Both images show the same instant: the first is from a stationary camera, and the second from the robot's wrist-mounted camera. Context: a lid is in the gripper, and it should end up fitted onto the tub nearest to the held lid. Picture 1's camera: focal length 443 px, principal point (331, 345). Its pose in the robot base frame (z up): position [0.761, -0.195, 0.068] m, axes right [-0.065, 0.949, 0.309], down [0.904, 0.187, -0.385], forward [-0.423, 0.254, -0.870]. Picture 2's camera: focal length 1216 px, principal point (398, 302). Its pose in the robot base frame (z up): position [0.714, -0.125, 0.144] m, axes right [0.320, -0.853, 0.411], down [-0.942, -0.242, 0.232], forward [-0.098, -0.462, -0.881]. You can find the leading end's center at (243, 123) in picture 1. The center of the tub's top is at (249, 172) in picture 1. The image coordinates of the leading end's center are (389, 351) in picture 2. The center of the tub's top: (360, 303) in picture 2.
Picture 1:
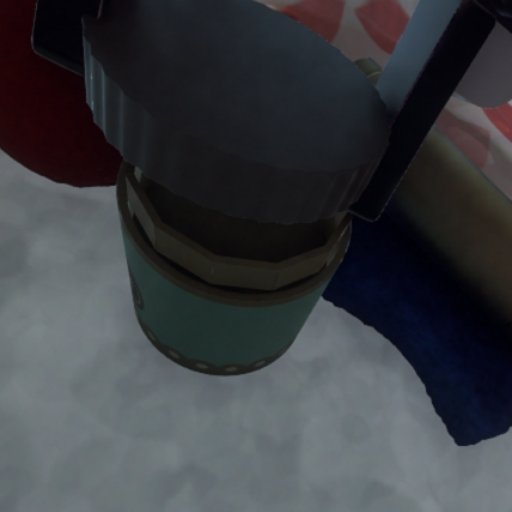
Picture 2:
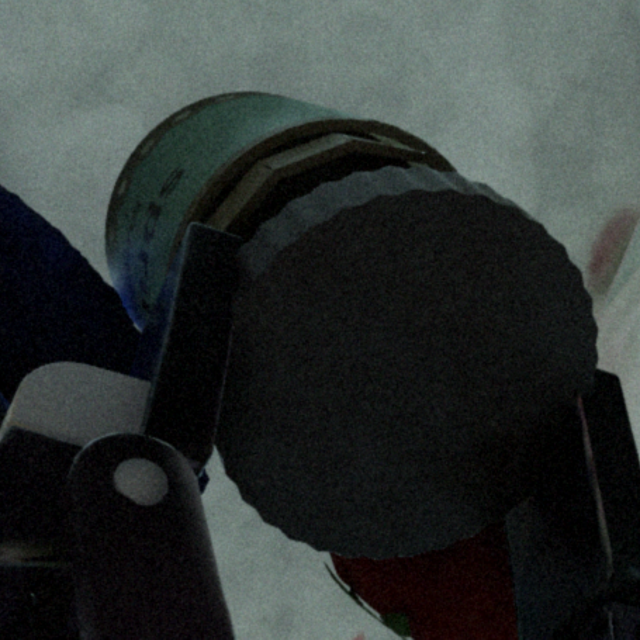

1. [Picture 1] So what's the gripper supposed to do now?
Tilt the lid's rear end 4 degrees left and 10 degrees to the near side, pivoting on its leading end. Shift the lid 2.6 mm right and 4.2 mm to the near side. Then push it straight on.
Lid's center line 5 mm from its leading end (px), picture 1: (249, 95)
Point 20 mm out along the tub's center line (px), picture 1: (269, 74)
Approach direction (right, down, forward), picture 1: [-0.31, 0.39, 0.87]
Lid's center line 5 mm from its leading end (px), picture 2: (401, 368)
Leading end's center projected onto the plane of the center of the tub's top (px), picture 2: (368, 338)
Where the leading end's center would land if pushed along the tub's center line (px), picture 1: (238, 152)
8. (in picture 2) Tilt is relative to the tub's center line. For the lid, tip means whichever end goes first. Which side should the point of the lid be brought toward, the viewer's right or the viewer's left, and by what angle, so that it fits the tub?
The viewer's left, 7°
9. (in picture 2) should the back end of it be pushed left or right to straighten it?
right
